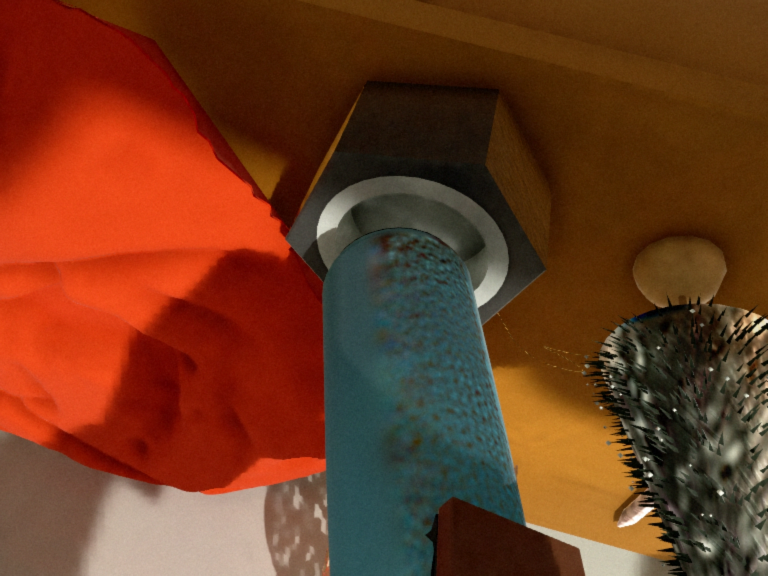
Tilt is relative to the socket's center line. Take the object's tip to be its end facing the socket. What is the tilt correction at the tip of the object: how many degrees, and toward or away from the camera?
6° toward the camera
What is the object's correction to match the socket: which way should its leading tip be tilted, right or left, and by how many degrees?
Right, 16 degrees
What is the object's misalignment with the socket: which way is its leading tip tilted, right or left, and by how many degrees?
Left, 16 degrees
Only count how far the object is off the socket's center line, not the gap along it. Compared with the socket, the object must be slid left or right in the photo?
Right
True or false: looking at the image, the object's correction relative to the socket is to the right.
True
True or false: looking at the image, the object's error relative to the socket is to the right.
False
